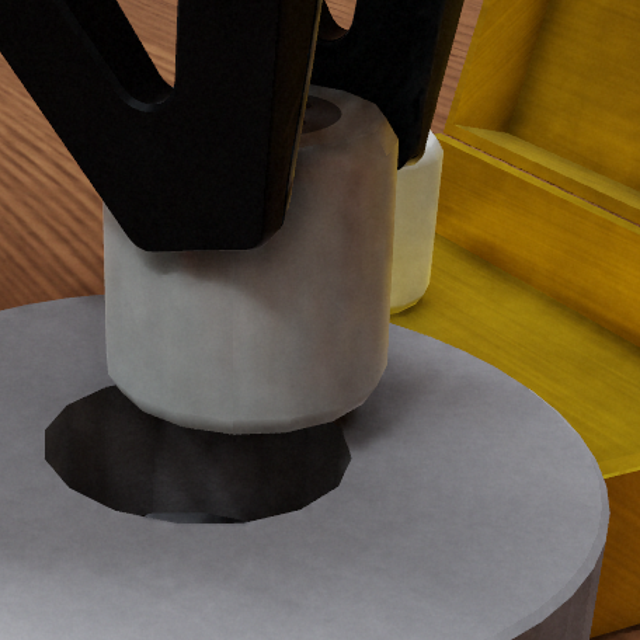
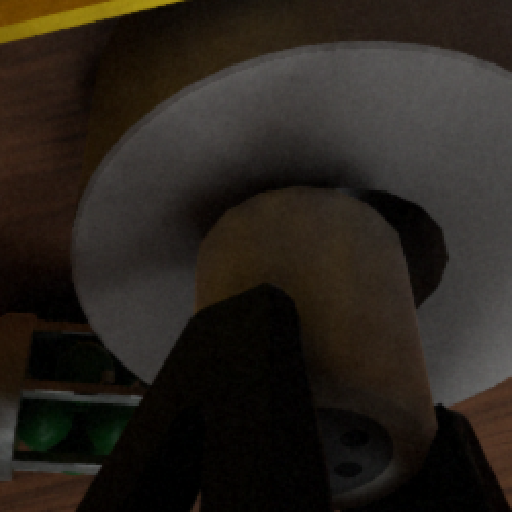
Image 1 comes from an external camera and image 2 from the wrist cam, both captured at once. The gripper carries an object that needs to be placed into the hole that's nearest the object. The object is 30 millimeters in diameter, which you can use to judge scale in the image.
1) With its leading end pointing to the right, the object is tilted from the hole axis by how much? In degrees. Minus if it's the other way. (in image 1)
2
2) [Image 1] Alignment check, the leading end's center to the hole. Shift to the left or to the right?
left
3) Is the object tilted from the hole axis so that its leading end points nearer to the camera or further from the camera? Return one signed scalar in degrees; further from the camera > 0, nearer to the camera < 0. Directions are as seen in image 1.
-1
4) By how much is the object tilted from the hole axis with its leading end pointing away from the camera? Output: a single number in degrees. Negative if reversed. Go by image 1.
-1
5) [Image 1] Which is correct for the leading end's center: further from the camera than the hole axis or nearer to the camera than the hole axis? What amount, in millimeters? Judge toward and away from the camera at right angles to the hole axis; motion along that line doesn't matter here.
further, 9 mm
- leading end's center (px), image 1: x=244, y=378
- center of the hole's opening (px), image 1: x=196, y=443
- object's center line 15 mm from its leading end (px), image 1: x=246, y=250
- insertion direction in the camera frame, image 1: [-0.02, 0.92, 0.40]
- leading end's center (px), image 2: x=298, y=252
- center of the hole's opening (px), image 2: x=344, y=265
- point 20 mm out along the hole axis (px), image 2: x=363, y=382
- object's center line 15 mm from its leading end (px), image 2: x=306, y=342
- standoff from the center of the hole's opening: 4 mm
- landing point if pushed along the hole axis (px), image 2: x=296, y=234
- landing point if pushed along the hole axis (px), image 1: x=243, y=407
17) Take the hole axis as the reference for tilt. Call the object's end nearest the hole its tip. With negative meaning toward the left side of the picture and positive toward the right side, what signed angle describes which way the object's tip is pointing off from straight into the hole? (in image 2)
+2°
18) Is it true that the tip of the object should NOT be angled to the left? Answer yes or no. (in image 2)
no
